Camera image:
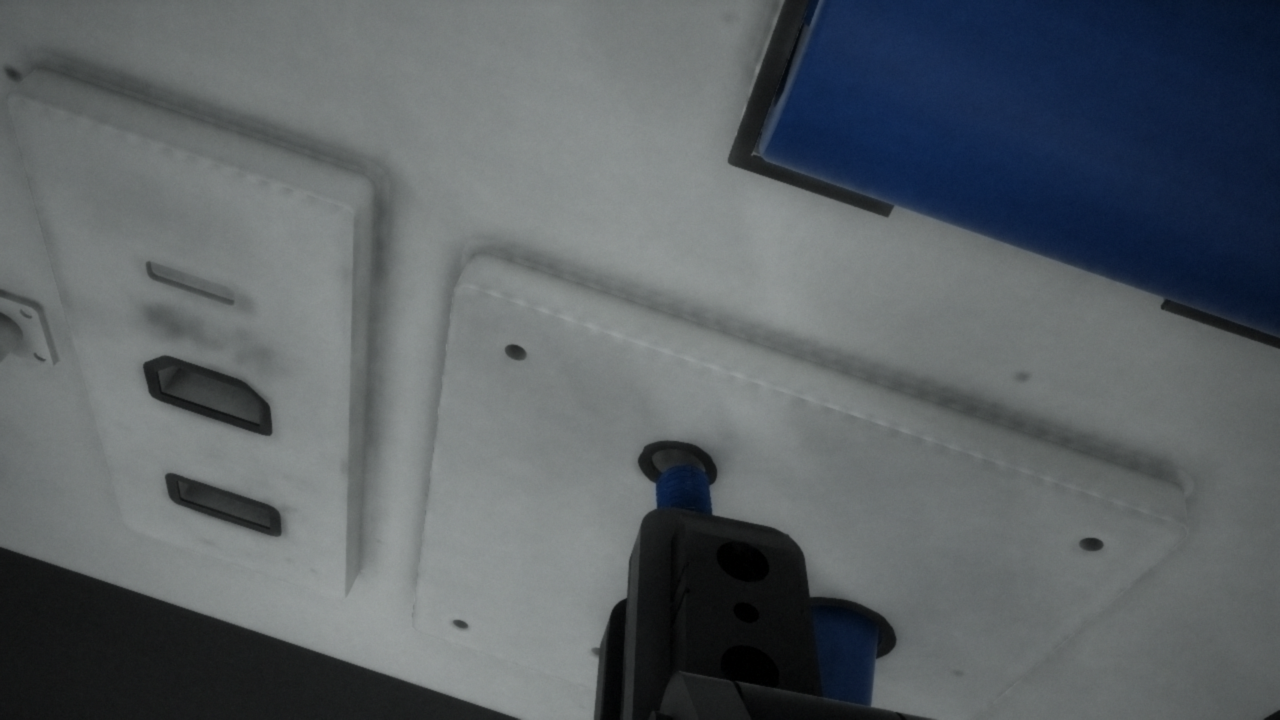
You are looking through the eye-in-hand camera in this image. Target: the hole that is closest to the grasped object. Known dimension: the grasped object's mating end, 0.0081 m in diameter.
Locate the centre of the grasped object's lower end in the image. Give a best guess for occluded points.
x=682, y=482

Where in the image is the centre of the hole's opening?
x=677, y=466

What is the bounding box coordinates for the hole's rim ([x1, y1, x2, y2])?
[650, 448, 705, 484]

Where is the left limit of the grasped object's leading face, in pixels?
x=655, y=479

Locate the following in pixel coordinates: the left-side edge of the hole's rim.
x=650, y=459

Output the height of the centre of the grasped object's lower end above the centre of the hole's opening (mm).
4.8

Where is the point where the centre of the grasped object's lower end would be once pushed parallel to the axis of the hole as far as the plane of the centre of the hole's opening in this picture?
x=688, y=458

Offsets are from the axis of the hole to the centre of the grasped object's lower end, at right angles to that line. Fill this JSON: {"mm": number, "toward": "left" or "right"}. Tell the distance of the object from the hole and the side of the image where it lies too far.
{"mm": 1.3, "toward": "right"}

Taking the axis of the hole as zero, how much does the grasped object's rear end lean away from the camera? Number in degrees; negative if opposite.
-13

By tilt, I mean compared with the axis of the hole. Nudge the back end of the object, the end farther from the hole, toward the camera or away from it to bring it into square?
Away from it

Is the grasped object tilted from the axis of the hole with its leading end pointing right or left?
left

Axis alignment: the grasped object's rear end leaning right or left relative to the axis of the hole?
right

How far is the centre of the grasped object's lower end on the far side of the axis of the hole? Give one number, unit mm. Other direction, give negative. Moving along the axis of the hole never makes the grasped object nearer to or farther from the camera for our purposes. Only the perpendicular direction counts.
-2.7

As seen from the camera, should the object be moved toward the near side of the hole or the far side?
far
